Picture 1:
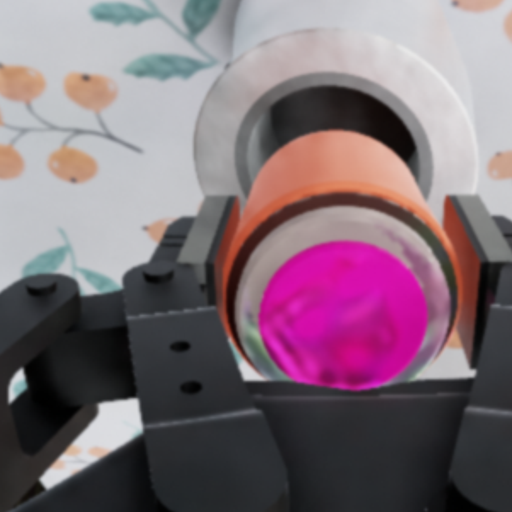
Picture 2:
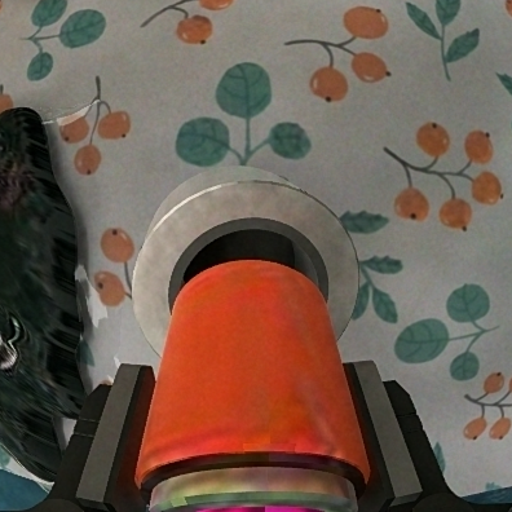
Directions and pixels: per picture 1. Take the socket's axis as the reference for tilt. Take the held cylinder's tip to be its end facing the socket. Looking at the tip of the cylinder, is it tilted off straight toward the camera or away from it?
Away

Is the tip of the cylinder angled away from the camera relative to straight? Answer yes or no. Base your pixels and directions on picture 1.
yes

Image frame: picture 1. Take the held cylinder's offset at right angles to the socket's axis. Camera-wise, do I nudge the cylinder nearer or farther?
nearer

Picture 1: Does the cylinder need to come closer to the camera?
Yes.

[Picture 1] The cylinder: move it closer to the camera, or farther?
Closer

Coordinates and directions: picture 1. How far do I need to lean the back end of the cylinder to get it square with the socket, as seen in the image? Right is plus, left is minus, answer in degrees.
-5°

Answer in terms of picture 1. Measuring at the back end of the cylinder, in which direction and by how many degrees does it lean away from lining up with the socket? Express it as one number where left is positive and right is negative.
-5°

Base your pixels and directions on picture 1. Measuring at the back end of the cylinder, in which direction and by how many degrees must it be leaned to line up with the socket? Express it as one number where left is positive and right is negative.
+5°

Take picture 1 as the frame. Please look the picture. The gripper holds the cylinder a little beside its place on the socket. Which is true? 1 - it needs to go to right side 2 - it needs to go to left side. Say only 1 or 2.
2
